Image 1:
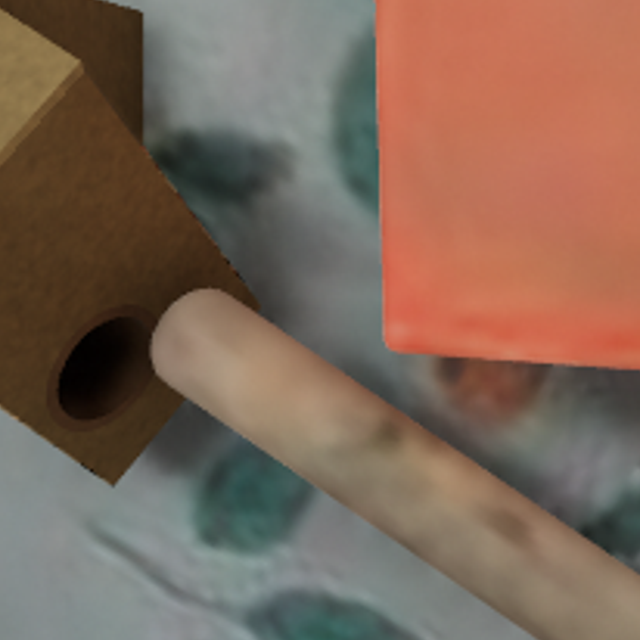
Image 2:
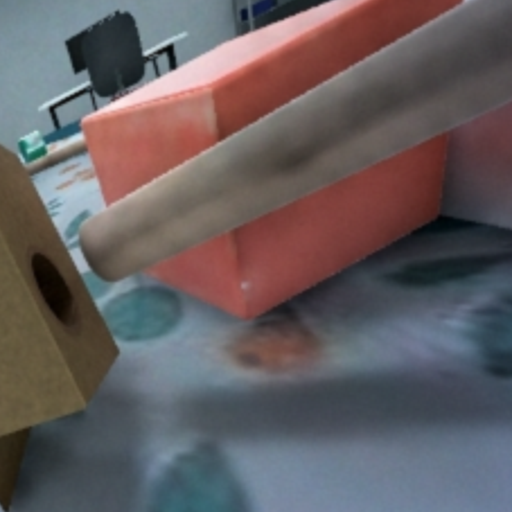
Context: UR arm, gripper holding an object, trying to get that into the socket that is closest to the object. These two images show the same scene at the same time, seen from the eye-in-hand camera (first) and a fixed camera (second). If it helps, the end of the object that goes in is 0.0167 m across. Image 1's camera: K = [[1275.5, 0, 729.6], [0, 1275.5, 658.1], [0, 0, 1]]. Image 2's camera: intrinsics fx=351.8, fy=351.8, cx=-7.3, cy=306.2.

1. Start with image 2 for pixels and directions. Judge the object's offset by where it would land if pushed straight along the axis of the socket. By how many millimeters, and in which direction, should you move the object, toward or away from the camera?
11.9 mm toward the camera
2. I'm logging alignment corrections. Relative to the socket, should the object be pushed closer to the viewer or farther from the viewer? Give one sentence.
It should be pushed closer to the viewer.
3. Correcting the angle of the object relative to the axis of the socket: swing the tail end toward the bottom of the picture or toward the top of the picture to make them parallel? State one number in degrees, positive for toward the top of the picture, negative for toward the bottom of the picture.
1
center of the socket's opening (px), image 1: (106, 369)
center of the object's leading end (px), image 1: (175, 323)
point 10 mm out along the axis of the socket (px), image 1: (156, 403)
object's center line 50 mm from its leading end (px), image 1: (436, 502)
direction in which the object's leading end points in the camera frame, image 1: [-0.82, -0.56, 0.07]
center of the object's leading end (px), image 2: (86, 258)
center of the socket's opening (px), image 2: (55, 289)
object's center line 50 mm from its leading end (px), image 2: (342, 127)
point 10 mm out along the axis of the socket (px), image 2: (96, 268)
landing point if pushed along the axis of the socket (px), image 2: (62, 271)
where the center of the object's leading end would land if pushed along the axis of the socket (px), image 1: (142, 301)
